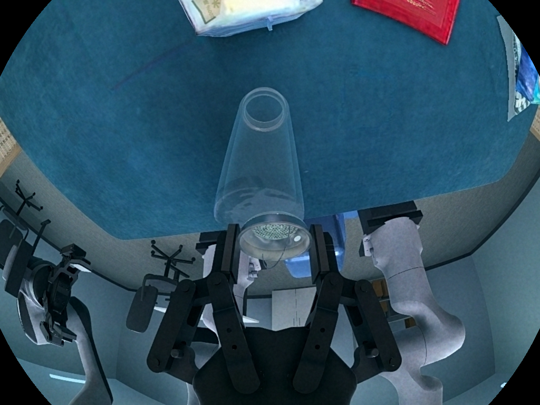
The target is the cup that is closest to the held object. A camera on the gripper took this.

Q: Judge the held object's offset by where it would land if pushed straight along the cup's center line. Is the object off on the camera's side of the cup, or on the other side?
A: the other side
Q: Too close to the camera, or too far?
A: Too far.
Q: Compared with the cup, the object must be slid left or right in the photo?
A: Left
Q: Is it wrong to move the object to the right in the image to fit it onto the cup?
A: Yes
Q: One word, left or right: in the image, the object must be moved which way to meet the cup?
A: left
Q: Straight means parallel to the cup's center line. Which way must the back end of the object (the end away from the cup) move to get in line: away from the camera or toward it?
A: Away from the camera
